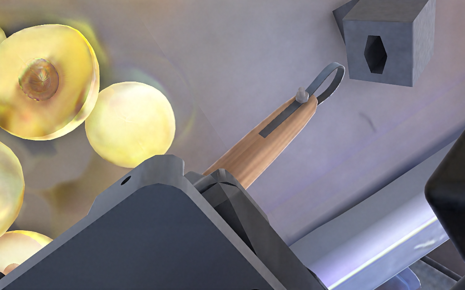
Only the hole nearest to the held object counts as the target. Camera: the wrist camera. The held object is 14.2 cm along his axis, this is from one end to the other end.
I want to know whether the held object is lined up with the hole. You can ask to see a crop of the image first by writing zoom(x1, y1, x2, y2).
zoom(240, 0, 440, 200)
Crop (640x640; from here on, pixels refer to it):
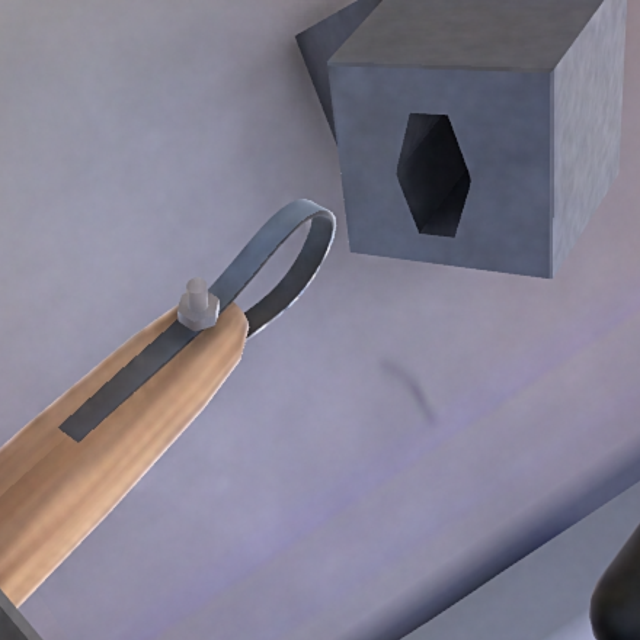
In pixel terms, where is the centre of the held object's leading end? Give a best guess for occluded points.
x=325, y=220
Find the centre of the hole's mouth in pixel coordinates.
x=432, y=177
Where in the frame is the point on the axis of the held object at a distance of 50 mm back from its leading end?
x=111, y=426
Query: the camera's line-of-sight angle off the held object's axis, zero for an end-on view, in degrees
57.3 degrees
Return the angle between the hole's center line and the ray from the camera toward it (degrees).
39.3 degrees
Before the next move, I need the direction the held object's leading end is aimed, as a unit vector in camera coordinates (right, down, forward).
[0.71, -0.67, 0.23]
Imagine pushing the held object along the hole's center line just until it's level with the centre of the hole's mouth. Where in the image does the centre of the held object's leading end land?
x=384, y=147
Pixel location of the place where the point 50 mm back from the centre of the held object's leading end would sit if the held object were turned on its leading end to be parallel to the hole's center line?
x=163, y=421
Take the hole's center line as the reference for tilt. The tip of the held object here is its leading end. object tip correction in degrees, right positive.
-6.9
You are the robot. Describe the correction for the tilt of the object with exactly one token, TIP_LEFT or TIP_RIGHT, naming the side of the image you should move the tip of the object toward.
TIP_LEFT
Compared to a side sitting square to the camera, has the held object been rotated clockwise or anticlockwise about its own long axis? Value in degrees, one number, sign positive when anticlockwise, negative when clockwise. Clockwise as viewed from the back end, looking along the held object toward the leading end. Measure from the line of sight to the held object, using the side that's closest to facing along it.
27.1
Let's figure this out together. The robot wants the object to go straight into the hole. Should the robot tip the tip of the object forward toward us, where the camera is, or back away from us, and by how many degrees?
Back away from us, 13.5 degrees.
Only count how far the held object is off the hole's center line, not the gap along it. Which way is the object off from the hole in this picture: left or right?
left
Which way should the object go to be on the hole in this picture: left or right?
right
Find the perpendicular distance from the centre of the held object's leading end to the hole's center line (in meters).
0.009 m
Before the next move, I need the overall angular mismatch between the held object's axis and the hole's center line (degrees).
15.1 degrees
